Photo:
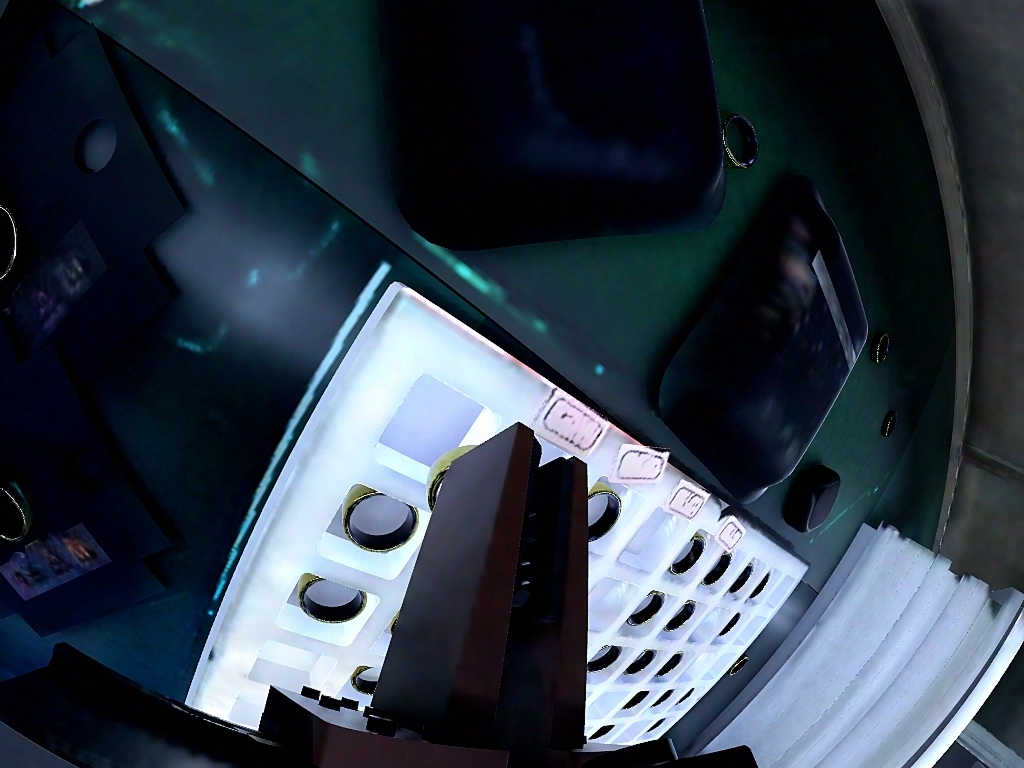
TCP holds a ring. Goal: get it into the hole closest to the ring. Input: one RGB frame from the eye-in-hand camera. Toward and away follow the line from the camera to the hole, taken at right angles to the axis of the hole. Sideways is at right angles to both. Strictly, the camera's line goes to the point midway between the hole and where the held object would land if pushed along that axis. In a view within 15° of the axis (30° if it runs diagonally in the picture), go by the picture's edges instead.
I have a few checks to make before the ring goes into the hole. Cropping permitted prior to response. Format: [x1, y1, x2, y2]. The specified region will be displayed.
[320, 340, 560, 580]
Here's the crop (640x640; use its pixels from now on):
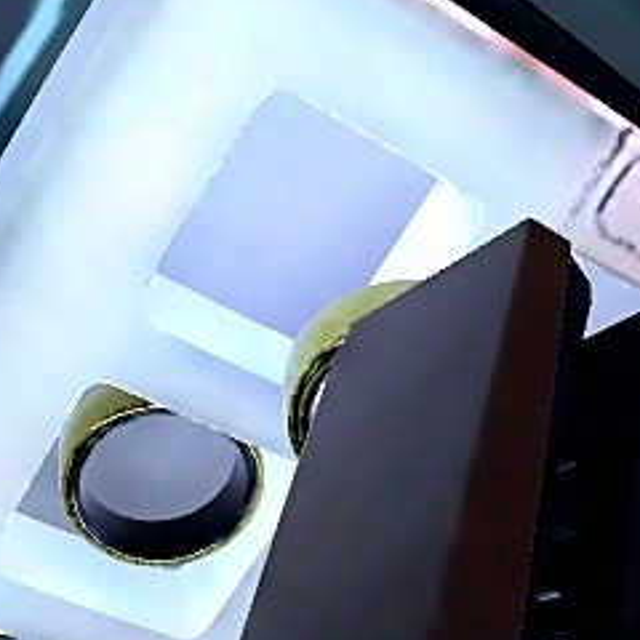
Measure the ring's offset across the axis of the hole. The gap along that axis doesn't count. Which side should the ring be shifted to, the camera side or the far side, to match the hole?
The camera side, 11.3 mm.
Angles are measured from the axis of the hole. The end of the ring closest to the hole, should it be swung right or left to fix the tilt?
It should be swung left.
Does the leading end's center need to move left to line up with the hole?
Yes
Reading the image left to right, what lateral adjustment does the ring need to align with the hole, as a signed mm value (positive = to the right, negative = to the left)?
-1.4 mm
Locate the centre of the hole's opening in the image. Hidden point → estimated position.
(314, 259)
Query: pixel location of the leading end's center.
(399, 376)
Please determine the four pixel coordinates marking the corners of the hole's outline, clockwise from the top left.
(274, 82), (490, 207), (351, 413), (131, 312)
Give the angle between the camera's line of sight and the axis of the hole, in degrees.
27.6°
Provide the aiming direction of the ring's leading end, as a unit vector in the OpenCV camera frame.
[-0.23, -0.40, 0.89]
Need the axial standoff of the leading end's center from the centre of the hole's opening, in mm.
9.1 mm
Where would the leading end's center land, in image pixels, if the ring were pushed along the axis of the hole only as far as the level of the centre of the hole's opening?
(373, 334)
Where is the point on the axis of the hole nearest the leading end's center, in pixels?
(336, 298)
